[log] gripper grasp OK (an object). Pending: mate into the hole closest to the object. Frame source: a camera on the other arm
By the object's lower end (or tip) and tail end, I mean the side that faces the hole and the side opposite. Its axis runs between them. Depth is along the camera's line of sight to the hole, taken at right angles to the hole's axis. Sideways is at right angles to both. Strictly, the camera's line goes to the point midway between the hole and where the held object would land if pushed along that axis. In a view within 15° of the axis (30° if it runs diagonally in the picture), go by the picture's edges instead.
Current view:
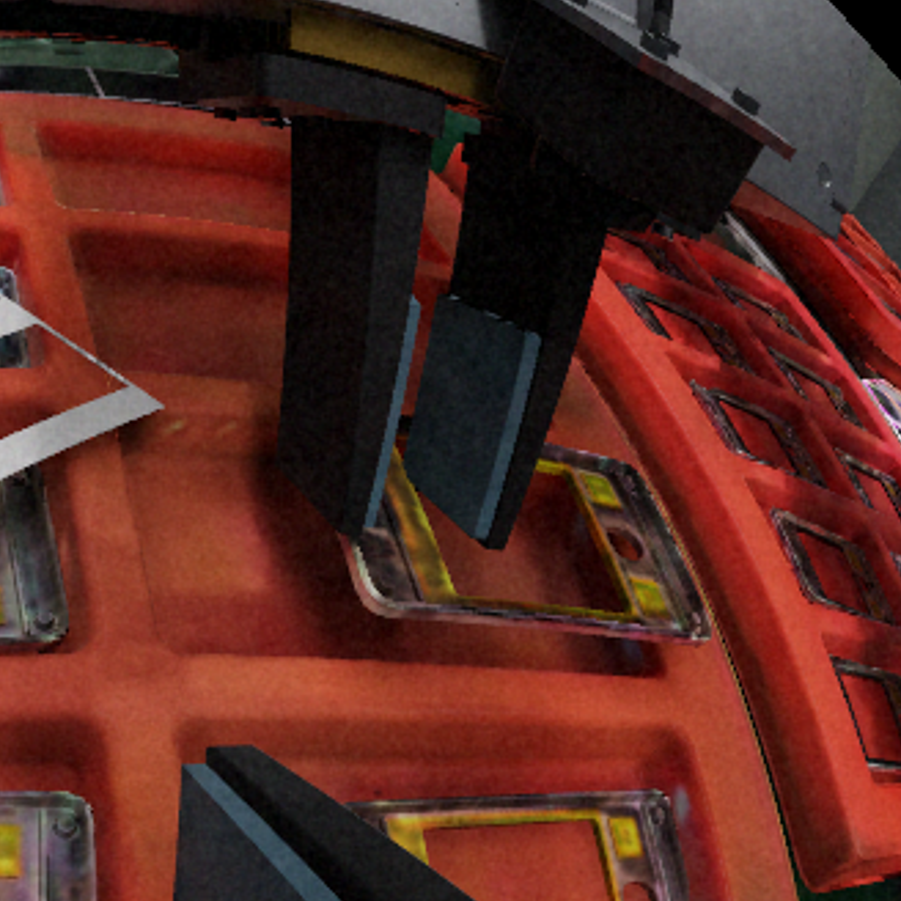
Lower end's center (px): [522, 532]
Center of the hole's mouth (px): [419, 532]
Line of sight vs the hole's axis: 49°
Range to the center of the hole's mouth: 19.4 cm
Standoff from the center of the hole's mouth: 15 mm
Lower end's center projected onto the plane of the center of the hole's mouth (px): [489, 571]

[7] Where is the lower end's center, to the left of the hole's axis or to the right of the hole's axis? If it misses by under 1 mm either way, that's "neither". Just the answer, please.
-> Right

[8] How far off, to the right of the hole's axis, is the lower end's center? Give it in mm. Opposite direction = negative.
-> 17
